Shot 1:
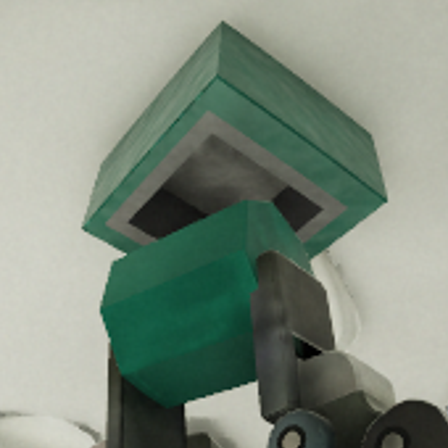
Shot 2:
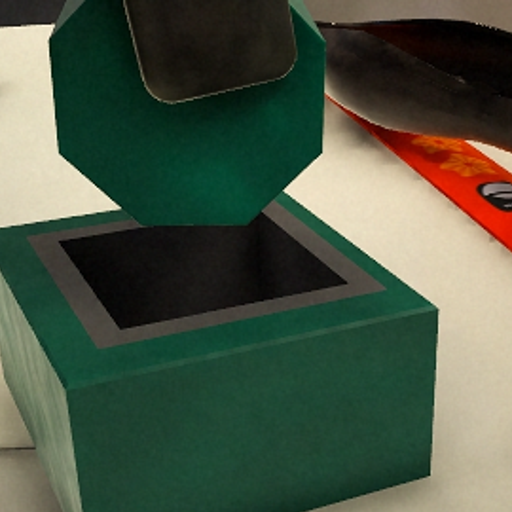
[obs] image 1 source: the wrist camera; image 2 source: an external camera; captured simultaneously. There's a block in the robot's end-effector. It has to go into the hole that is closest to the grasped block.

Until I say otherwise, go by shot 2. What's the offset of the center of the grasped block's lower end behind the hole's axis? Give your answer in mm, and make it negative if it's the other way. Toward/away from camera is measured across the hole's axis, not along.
-0.5
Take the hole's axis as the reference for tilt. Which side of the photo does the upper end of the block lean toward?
The right.
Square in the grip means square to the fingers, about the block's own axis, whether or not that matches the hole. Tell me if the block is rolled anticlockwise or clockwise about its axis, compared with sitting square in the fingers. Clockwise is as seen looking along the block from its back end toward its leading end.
clockwise
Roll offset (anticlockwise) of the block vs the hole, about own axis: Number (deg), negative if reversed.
-19
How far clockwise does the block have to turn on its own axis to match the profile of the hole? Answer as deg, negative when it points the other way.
-19
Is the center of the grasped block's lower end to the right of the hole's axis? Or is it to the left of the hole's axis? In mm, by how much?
right, 0.1 mm
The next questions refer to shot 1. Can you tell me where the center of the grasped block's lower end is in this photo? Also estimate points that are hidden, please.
[222, 251]
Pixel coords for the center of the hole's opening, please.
[223, 215]
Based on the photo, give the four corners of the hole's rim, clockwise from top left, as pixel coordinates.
[211, 132], [323, 209], [233, 282], [127, 222]
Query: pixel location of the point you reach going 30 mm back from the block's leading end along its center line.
[214, 339]
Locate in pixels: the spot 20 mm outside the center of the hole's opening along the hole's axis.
[220, 267]
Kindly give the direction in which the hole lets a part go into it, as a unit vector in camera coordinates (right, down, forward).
[0.07, -0.71, 0.70]
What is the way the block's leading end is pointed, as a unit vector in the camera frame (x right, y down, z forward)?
[0.09, -0.69, 0.72]
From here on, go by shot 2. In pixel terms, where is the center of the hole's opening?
[197, 261]
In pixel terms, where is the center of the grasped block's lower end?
[192, 183]
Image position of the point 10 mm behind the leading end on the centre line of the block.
[191, 125]
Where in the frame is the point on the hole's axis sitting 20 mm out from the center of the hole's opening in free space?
[189, 151]
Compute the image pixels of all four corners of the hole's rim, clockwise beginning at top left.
[57, 241], [257, 208], [349, 283], [120, 329]
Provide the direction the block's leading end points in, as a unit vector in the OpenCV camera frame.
[-0.04, 0.87, 0.49]
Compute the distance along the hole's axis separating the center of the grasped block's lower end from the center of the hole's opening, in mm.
14.5 mm
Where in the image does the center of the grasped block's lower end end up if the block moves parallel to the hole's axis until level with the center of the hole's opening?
[197, 262]
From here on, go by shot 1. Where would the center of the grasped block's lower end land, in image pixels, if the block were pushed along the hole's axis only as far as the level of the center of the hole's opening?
[224, 214]
